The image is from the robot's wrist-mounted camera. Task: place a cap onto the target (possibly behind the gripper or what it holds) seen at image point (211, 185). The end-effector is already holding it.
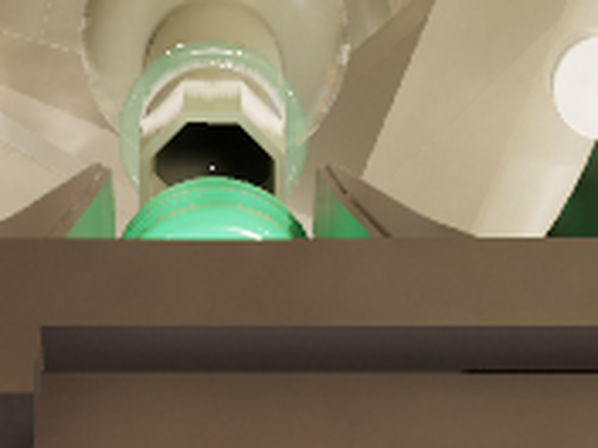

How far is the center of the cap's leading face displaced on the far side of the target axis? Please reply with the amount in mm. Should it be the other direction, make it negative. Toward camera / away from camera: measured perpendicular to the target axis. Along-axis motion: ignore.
8
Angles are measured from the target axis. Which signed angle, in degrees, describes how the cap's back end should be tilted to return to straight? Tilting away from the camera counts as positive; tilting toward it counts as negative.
+10°
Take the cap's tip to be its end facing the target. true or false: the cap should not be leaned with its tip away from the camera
true
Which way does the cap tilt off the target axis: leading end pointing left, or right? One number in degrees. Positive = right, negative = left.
-1
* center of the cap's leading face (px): x=214, y=290
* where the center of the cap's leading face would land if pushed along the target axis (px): x=215, y=249
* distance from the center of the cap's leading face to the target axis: 8 mm
